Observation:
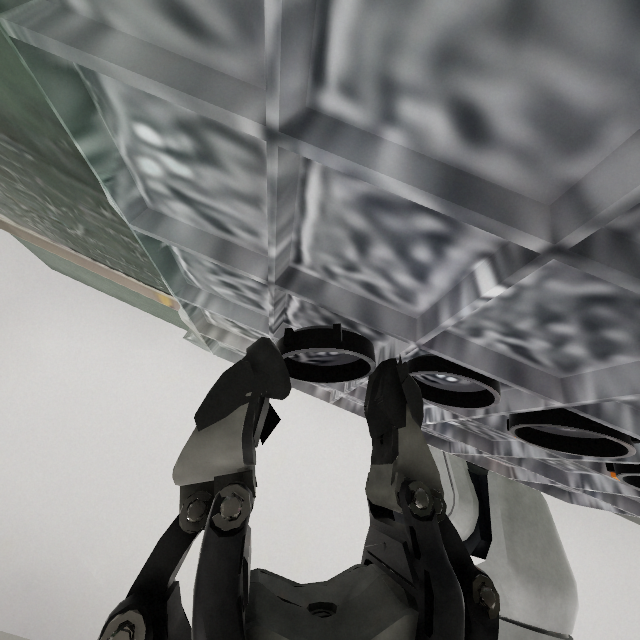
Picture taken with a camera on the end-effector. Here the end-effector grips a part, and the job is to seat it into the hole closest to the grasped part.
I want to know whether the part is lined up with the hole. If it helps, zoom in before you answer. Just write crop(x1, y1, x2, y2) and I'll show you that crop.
crop(180, 120, 510, 450)
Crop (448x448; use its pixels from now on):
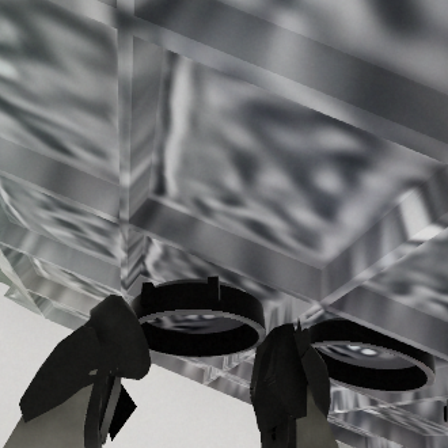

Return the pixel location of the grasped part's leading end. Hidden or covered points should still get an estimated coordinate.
x=196, y=306

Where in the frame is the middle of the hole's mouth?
x=203, y=298

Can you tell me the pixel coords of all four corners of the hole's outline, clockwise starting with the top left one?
x=128, y=227, x=314, y=305, x=254, y=347, x=126, y=293

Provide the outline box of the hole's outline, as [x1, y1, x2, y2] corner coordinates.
[126, 227, 314, 347]

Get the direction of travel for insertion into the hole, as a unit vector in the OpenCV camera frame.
[0.34, -0.80, 0.49]

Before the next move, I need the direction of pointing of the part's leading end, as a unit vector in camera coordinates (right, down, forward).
[0.02, -0.86, 0.51]

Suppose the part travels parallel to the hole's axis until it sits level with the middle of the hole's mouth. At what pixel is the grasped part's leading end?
x=204, y=285

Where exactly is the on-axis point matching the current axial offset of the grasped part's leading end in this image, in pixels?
x=195, y=318

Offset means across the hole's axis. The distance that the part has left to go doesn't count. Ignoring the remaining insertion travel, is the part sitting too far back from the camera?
No.

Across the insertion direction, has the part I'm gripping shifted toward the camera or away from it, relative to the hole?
It has shifted toward the camera.

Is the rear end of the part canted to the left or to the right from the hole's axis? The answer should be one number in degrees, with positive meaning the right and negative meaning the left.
18
